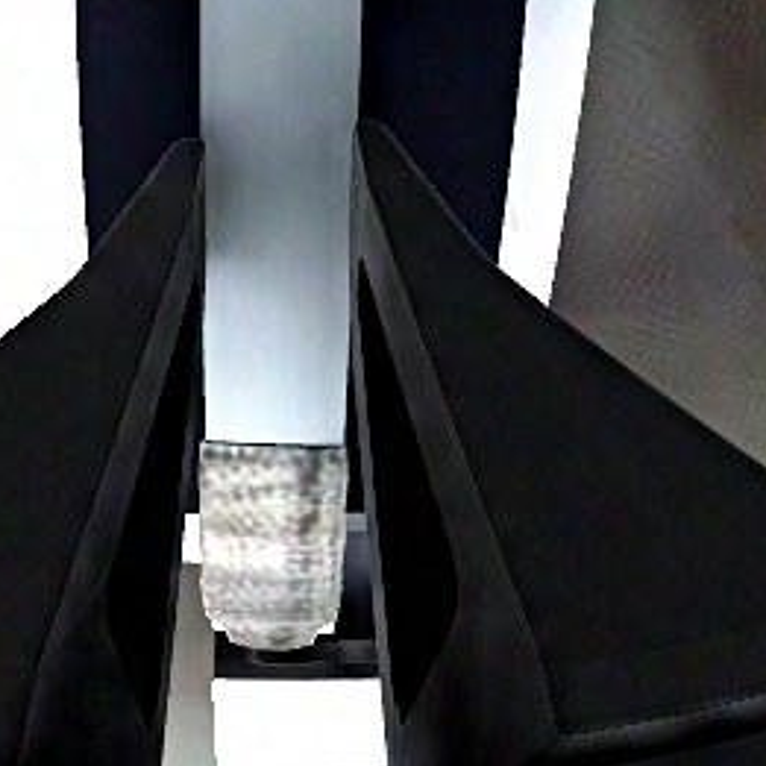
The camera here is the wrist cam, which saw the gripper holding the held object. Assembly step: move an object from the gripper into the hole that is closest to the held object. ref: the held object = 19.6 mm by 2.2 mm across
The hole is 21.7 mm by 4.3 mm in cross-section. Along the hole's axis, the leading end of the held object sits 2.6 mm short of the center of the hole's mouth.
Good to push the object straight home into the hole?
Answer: No. Tilt the object's tail end 4° towards the camera, pivoting on its leading end. Turn it 3° counterclockwise, as seen from its tail end. Shift the object 8.2 mm right and 0.9 mm away from the camera. Then slide it straight in.
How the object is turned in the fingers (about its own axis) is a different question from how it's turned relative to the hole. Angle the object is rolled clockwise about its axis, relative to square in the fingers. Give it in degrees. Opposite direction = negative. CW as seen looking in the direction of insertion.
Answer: +2
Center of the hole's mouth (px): (326, 651)
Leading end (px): (270, 645)
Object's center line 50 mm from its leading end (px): (273, 406)
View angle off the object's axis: 39°
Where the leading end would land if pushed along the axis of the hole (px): (270, 653)
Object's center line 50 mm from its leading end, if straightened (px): (276, 424)
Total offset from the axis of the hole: 8.3 mm
